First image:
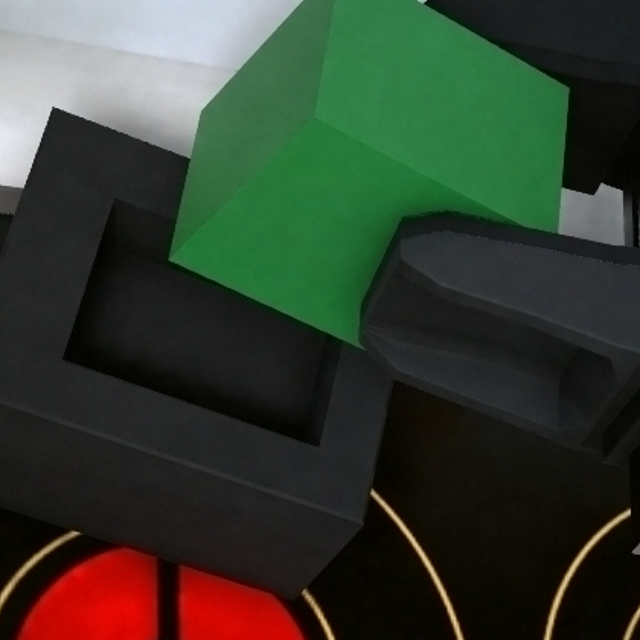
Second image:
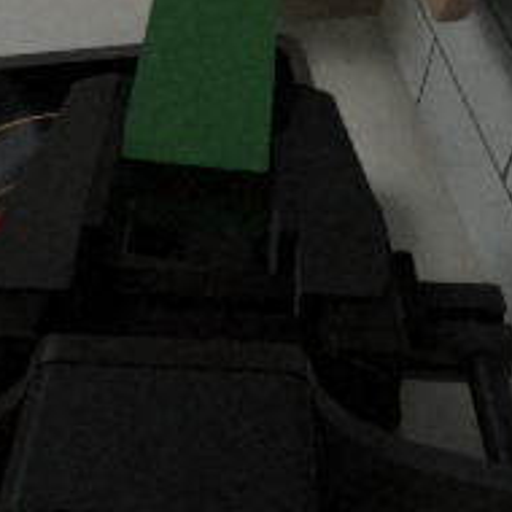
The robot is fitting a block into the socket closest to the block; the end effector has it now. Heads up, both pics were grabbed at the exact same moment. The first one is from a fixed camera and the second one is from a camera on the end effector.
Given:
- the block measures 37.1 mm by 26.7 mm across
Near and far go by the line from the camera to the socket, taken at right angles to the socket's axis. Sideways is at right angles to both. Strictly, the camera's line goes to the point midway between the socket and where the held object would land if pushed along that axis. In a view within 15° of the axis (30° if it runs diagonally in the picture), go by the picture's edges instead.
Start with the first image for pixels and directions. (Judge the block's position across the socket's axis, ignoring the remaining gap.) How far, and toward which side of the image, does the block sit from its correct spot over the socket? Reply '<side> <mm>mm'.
right 4.1mm
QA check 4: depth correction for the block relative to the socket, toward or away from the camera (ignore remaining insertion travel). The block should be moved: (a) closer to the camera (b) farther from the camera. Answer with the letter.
a
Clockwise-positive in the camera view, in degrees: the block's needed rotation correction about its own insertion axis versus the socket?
3.0°
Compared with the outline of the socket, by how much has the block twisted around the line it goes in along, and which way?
Anticlockwise, 3.0°.
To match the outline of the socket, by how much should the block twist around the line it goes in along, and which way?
Clockwise, 3.0°.
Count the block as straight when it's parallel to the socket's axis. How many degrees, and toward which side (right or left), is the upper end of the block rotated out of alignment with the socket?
11.5° to the right
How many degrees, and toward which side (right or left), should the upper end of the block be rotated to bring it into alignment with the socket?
11.5° to the left
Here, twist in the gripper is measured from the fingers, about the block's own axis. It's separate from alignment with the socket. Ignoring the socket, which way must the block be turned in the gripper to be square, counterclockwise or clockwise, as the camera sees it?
It must be turned counterclockwise in the gripper.
